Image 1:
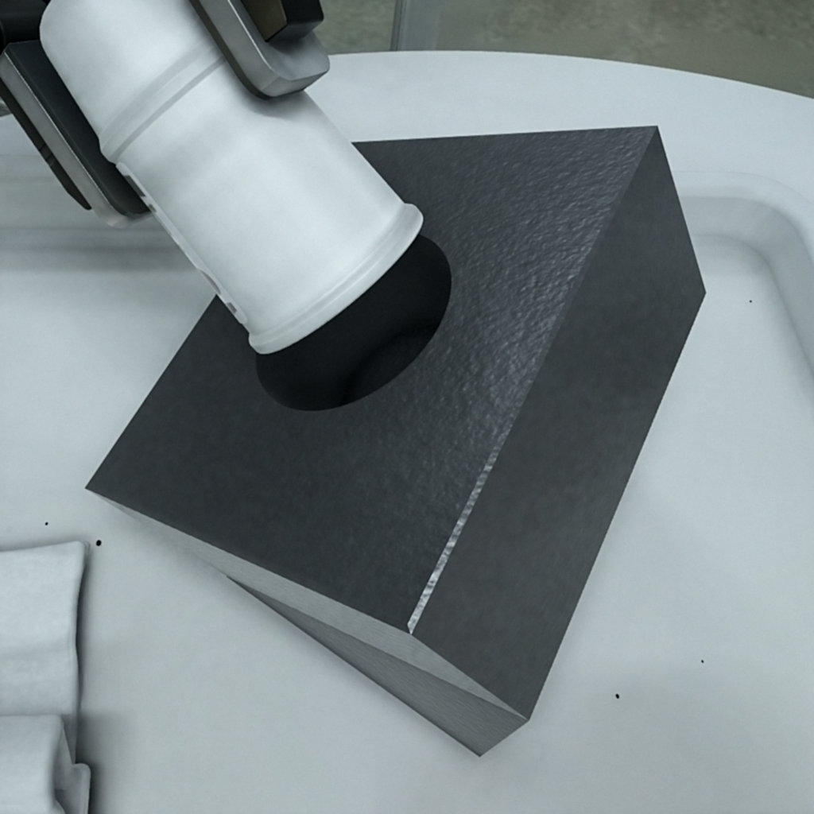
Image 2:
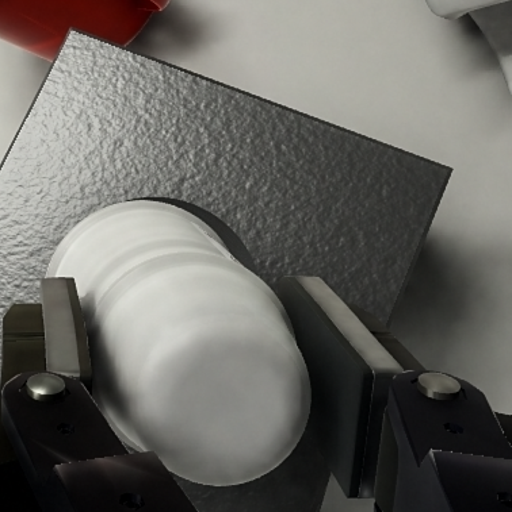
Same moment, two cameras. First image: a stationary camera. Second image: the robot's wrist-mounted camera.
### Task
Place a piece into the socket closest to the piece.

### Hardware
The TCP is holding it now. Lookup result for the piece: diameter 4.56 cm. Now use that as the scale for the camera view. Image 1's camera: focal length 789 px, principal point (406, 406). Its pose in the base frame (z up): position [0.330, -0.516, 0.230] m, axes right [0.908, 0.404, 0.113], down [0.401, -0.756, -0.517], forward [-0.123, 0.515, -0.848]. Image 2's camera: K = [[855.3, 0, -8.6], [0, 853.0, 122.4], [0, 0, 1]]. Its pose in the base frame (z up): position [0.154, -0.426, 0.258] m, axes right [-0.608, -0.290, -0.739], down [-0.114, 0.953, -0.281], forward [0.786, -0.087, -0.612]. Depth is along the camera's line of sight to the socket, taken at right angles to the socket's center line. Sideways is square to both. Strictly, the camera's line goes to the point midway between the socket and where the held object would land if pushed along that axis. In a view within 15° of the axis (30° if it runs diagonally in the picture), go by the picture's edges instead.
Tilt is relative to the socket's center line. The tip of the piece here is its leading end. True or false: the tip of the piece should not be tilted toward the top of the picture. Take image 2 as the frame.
True

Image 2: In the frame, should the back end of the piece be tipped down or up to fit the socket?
up

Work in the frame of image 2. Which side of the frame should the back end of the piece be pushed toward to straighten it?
Left

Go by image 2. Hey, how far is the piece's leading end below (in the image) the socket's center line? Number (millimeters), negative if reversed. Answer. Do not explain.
+1.0

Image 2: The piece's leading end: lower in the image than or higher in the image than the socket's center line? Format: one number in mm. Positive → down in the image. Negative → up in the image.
+1.0
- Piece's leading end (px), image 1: (338, 282)
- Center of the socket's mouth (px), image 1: (349, 315)
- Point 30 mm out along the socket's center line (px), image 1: (271, 221)
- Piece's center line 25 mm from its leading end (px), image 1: (260, 188)
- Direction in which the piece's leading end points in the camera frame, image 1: [0.60, 0.71, 0.37]
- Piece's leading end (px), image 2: (140, 297)
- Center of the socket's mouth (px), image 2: (154, 297)
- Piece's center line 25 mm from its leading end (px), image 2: (161, 324)
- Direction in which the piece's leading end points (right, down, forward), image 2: [0.01, -0.02, 1.00]
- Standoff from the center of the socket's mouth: 9.0 mm
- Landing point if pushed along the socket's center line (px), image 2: (143, 302)
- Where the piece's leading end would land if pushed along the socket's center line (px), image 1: (359, 309)

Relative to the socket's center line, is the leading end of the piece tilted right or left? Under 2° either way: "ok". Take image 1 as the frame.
ok

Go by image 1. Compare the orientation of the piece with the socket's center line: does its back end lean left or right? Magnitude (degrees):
0.6° left
